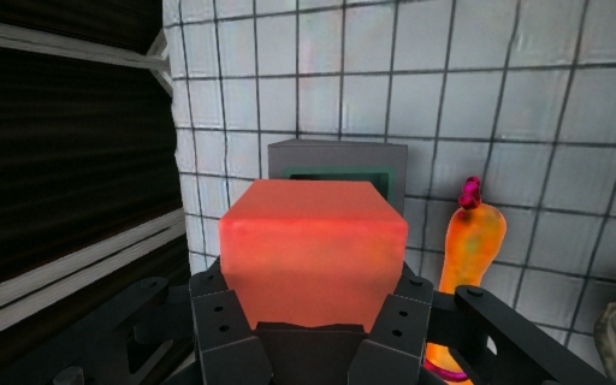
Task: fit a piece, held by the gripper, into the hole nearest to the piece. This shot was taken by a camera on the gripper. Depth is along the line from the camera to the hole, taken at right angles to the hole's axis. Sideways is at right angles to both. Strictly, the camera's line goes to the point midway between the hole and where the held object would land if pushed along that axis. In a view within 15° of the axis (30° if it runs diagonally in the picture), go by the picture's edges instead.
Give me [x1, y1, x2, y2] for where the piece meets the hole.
[140, 75, 450, 385]
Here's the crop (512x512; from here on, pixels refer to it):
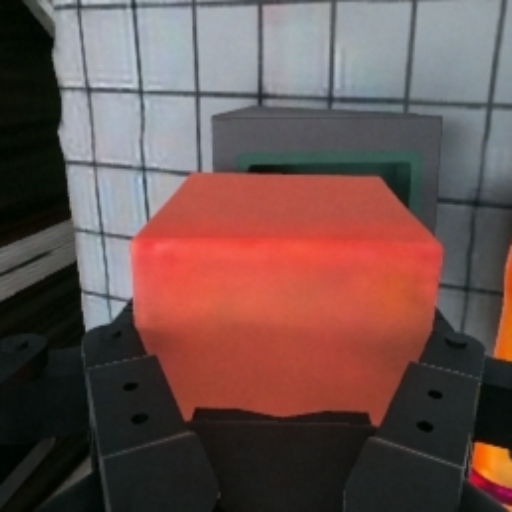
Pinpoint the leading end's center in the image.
[283, 261]
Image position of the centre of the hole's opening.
[329, 243]
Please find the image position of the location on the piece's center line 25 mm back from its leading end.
[282, 293]
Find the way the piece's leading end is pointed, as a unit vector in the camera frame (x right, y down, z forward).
[0.02, -0.28, 0.96]
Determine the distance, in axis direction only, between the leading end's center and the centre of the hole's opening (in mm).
22.6 mm
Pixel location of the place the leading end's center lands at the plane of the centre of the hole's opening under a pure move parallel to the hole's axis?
[275, 244]
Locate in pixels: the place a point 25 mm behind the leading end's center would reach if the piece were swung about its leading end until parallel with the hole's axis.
[293, 287]
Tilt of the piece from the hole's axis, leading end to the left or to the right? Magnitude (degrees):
Right, 9 degrees
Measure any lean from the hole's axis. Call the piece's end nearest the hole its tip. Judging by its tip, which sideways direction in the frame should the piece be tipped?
Left
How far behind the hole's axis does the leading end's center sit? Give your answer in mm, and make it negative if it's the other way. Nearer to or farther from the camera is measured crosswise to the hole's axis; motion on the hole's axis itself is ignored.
-12.2
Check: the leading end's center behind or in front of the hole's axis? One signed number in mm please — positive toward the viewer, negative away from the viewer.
12.2
